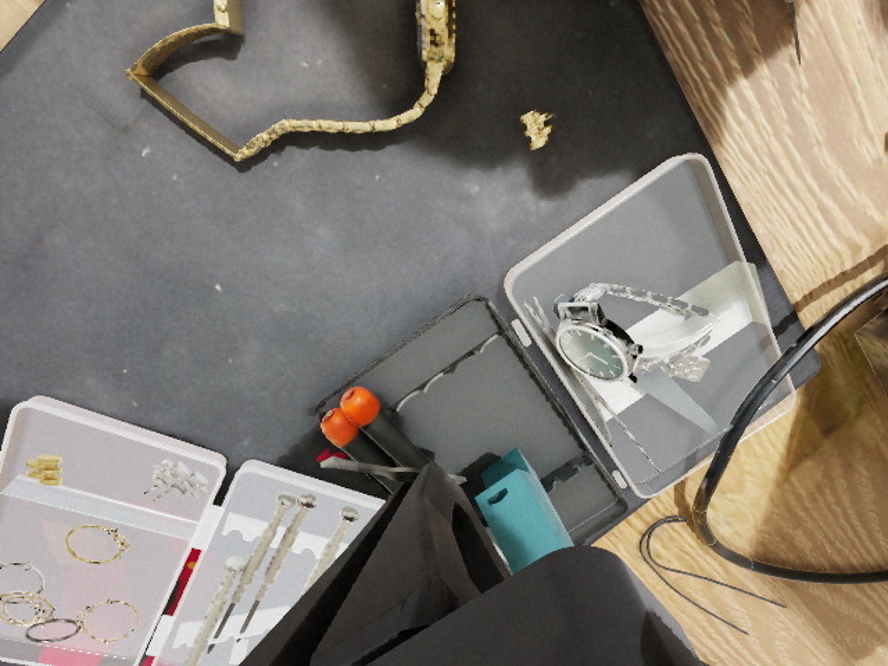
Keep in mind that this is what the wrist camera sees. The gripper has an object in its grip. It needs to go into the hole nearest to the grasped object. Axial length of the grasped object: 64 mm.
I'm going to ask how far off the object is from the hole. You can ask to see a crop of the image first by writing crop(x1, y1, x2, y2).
crop(440, 390, 580, 530)
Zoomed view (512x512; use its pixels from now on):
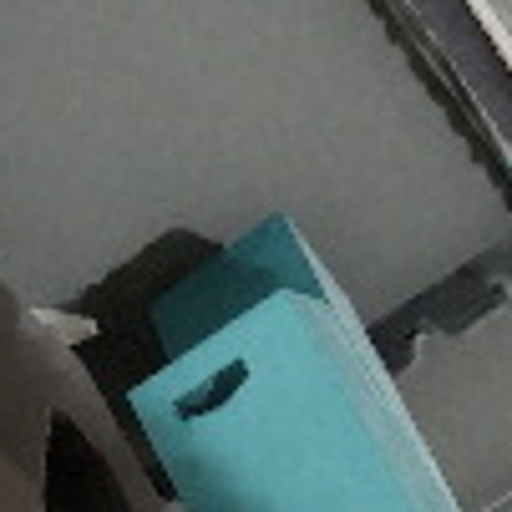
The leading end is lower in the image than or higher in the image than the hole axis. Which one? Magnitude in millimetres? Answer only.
higher, 2 mm
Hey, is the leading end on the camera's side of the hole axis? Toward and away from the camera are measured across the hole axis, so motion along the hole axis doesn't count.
no
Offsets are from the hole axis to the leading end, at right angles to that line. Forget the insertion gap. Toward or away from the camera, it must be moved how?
Toward the camera
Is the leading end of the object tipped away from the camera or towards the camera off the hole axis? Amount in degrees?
Hard to tell from this view: probably between 28° towards and 16° away. I'd look again from closer, or from another side.
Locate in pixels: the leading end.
(67, 340)
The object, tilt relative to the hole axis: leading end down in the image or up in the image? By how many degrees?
Hard to tell from this view: probably between 23° up and 21° down. I'd look again from closer, or from another side.
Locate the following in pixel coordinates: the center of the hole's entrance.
(213, 393)
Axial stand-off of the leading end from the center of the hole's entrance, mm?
16 mm
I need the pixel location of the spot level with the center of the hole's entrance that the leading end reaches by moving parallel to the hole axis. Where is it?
(136, 354)
